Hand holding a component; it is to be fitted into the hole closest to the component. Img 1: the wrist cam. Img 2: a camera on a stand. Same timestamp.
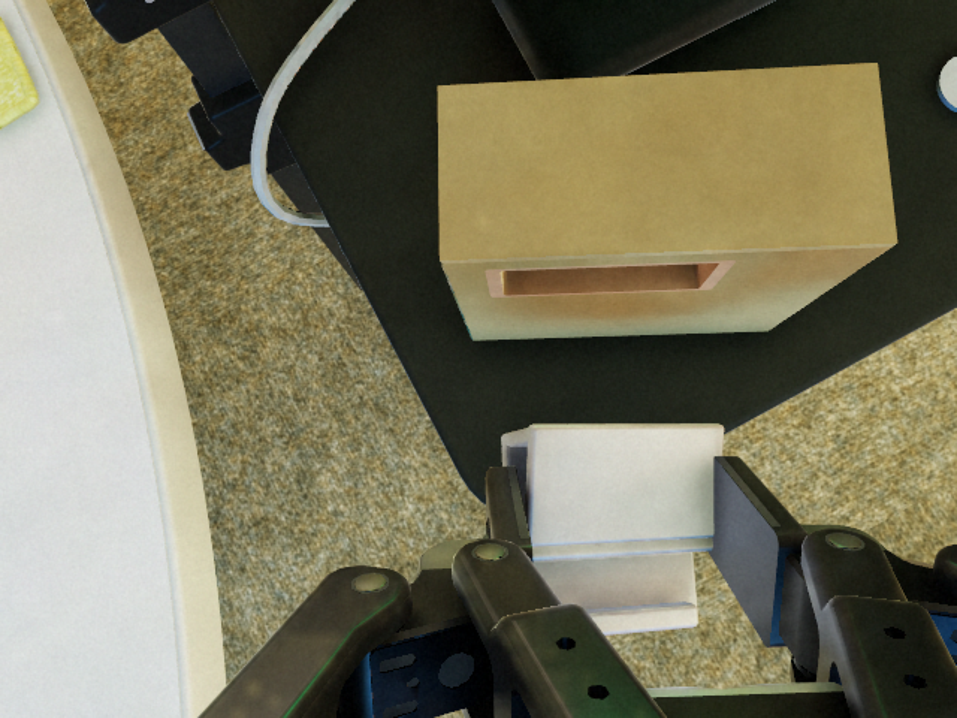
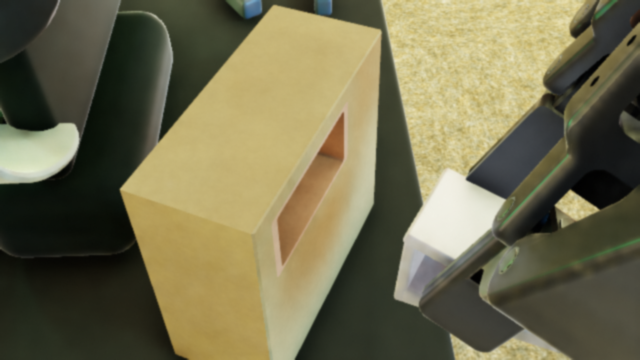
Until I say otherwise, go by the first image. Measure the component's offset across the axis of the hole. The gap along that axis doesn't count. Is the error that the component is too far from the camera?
Yes
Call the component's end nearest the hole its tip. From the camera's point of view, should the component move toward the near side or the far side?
Toward the near side.
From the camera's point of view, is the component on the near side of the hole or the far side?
The far side.
